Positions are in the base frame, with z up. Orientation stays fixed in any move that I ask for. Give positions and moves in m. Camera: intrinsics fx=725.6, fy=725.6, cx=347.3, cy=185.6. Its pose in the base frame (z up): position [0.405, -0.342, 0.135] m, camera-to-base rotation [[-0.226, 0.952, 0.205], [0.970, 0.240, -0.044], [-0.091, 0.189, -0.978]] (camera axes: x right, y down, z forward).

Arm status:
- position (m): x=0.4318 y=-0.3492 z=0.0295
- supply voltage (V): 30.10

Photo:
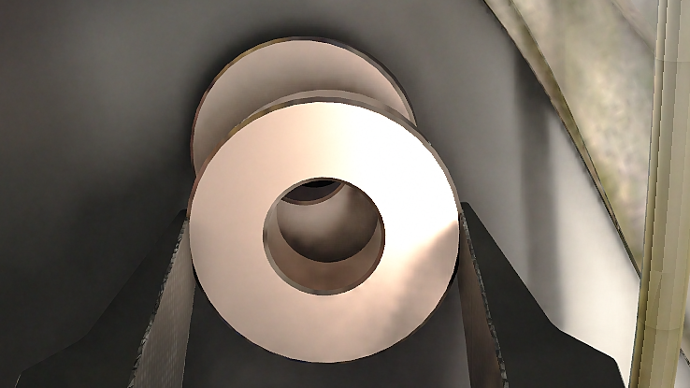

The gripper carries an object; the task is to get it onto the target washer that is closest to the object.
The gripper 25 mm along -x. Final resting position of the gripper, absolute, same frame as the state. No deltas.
x=0.4068 y=-0.3492 z=0.0295
